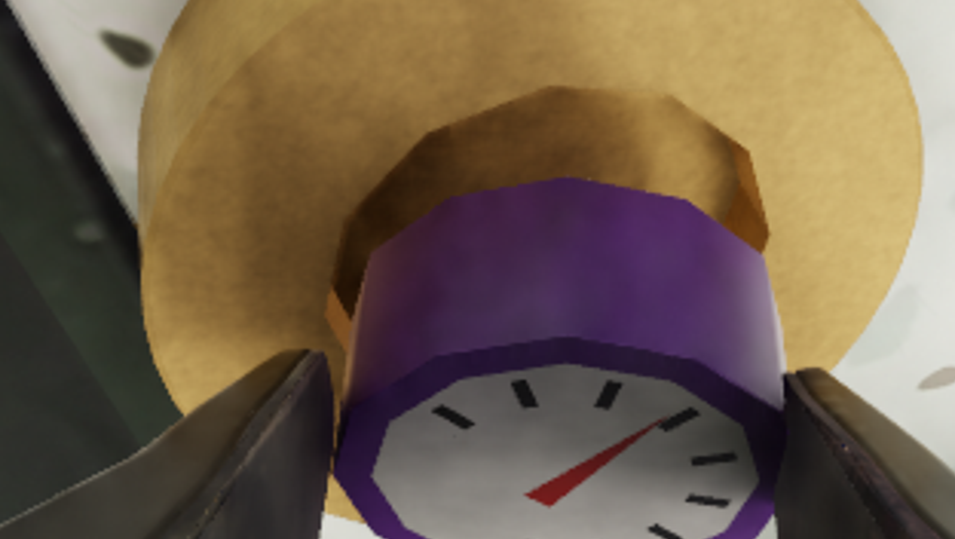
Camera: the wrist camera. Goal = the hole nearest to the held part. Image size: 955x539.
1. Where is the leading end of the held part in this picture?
[566, 322]
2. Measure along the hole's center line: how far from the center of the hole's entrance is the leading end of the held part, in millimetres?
8.4 mm
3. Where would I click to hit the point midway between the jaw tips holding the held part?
[567, 333]
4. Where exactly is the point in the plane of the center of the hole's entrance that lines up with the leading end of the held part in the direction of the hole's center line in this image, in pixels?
[547, 273]
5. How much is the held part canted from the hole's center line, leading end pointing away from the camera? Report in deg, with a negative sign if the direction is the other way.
-4
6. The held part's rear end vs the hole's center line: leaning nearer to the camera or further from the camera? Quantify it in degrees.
4 degrees further
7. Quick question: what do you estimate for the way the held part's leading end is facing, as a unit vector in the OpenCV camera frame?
[0.02, -0.72, 0.69]
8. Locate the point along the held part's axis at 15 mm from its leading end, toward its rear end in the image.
[565, 437]
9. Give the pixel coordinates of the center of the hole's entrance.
[553, 274]
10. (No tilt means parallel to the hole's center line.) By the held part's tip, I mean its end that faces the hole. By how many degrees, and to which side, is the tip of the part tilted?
16° to the right
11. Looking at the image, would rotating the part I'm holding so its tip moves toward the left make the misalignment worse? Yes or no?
No
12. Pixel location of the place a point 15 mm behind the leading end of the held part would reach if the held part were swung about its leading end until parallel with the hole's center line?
[602, 421]
